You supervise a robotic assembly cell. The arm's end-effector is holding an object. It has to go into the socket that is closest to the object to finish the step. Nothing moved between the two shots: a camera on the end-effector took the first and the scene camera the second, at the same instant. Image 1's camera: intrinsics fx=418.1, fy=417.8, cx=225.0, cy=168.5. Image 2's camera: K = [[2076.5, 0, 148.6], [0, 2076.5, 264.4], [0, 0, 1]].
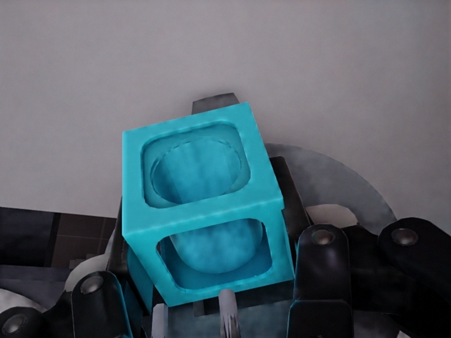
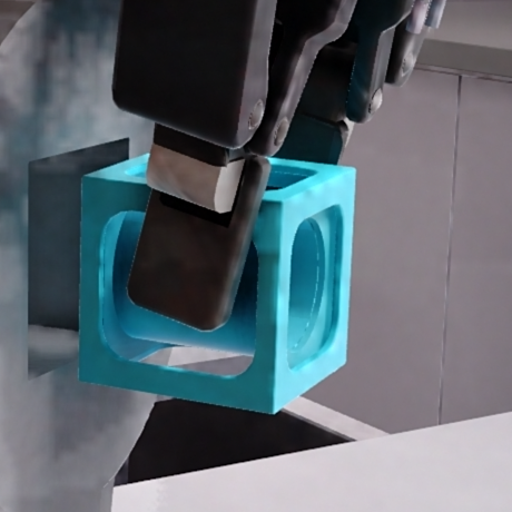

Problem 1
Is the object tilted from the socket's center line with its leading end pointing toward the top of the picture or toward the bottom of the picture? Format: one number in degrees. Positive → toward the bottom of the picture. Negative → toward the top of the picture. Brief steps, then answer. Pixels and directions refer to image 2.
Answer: Leading end at [124, 260]
30 mm back along its center line: [251, 278]
If it were straight, that would be at [250, 275]
The difference has a component of 2.2 px toward the bottom of the picture
At about 4.69 px/mm, that's 2.2 / 4.69 = 0.5 mm
Its tail end leans asin(0.5 / 30) = 1° that way, so its leading end points toward the top of the picture
=> -1
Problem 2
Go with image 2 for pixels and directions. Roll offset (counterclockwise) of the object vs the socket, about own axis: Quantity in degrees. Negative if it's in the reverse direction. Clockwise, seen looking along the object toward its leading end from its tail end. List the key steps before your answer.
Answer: Across its leading end, its midline runs from [122, 360] to [126, 156]
Matched to the socket, that would run from [120, 361] to [127, 156]
So it's rolled about 1° counterclockwise
=> 1
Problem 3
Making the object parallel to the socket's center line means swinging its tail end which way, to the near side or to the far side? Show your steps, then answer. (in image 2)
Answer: If it were straight, the object would be seen about 64° from end-on
It's seen about 66° from end-on
Its tail end leans 66 - 64 = 2° to the far side, so its leading end points to the near side
=> near side
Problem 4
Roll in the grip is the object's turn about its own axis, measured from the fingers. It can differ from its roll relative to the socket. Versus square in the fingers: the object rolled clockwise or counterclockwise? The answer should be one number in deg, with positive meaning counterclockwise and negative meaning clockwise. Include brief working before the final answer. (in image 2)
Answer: Across its leading end, its midline runs from [122, 360] to [126, 156]
Square in the fingers, that would run from [120, 361] to [128, 155]
So it's rolled about 2° counterclockwise
=> 2
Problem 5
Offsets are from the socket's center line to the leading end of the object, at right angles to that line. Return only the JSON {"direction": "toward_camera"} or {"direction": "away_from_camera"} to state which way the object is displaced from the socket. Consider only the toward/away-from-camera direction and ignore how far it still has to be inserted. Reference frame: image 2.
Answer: {"direction": "away_from_camera"}
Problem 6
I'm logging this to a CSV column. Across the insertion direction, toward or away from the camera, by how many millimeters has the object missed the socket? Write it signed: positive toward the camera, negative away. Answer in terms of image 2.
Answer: -9.3
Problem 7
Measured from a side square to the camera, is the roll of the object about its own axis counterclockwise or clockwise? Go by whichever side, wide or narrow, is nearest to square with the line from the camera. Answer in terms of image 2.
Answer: counterclockwise
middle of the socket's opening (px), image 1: [246, 249]
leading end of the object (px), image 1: [220, 240]
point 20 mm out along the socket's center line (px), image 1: [239, 219]
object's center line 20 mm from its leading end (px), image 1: [209, 209]
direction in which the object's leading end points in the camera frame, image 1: [0.18, 0.67, 0.71]
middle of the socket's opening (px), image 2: [80, 254]
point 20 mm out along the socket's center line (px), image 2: [164, 265]
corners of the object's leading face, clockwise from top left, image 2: [80, 175], [168, 139], [163, 335], [77, 388]
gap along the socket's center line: 6.1 mm
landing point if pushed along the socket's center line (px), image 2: [99, 256]
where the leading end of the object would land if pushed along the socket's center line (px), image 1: [223, 249]
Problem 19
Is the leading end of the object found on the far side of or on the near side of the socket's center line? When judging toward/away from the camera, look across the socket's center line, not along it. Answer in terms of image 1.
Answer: far side
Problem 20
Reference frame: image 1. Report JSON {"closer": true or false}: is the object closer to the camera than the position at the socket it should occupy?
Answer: {"closer": false}
